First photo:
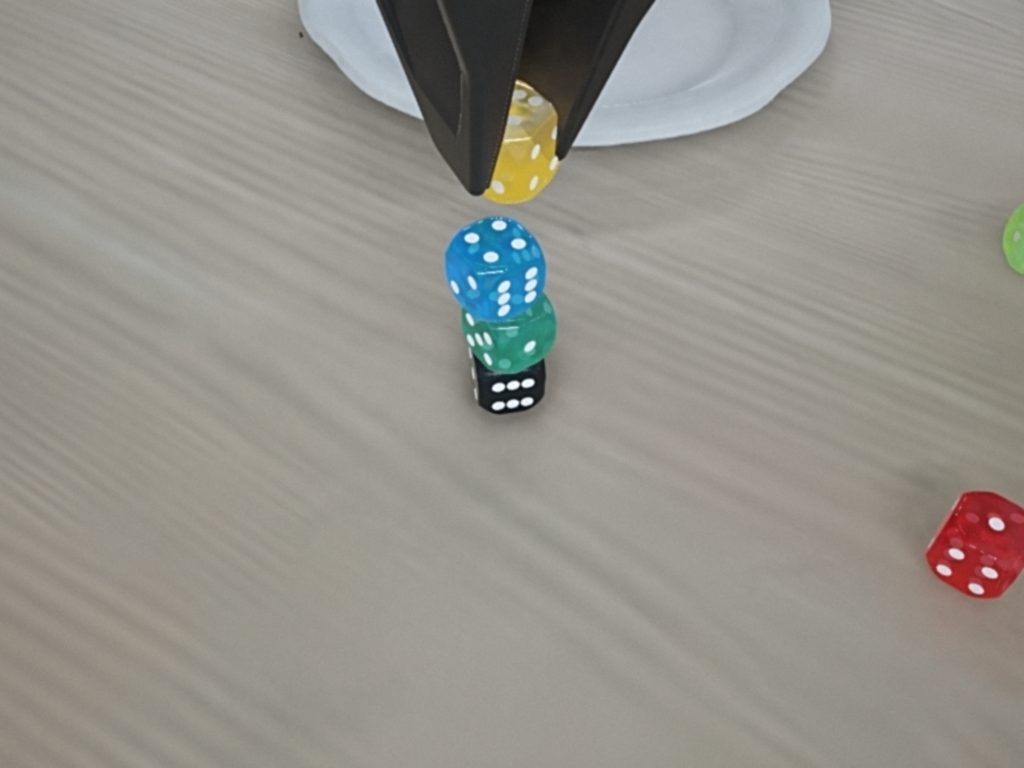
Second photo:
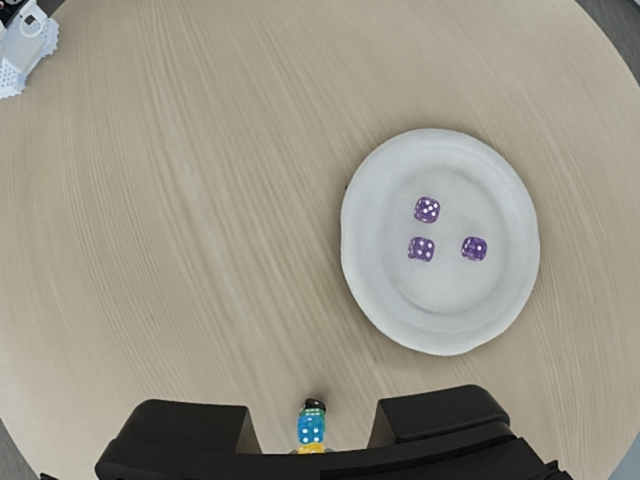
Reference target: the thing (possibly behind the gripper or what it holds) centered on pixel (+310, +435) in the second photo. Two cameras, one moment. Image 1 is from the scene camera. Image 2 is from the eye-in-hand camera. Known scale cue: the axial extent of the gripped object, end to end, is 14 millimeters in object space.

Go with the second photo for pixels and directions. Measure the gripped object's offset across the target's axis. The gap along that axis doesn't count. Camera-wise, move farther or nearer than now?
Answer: Nearer
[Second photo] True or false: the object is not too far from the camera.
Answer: False
